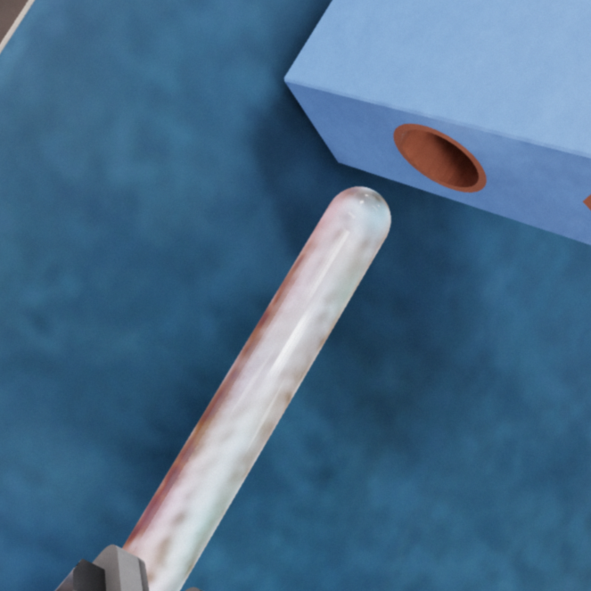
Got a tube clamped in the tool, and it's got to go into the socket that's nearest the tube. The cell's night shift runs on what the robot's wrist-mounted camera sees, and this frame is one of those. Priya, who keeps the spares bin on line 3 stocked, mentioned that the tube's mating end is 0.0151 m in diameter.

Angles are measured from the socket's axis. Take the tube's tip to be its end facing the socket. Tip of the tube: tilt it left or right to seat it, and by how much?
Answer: Right by 2°
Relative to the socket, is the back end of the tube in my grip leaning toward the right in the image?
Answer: Yes
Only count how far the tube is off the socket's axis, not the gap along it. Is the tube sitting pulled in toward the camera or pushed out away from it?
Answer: Pulled in toward the camera, 0.9 mm.
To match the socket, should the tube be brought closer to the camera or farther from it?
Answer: Farther
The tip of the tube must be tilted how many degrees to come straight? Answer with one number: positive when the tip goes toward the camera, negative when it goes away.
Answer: +11°
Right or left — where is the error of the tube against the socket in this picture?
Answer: Left
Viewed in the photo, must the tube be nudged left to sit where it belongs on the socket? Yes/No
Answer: No
